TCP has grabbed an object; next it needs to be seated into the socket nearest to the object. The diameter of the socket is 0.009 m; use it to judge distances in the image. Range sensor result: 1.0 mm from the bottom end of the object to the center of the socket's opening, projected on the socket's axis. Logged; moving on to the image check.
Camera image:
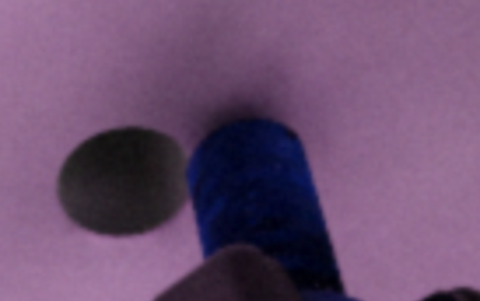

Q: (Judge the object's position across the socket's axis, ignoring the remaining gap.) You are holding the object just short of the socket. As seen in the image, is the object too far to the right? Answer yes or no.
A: Yes

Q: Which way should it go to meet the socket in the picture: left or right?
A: Left

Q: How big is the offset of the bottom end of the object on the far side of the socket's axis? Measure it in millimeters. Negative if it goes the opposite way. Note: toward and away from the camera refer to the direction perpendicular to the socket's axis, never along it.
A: -0.6
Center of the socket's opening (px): x=126, y=184
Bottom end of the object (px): x=245, y=163
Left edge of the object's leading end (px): x=185, y=175
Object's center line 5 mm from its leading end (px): x=256, y=210
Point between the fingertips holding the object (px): x=311, y=291
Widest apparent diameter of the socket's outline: 135 px
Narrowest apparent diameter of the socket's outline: 104 px
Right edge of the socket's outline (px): x=192, y=170
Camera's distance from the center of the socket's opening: 14.4 cm
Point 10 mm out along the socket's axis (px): x=142, y=281
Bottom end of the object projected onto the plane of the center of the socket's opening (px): x=243, y=153
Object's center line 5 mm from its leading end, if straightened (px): x=256, y=210
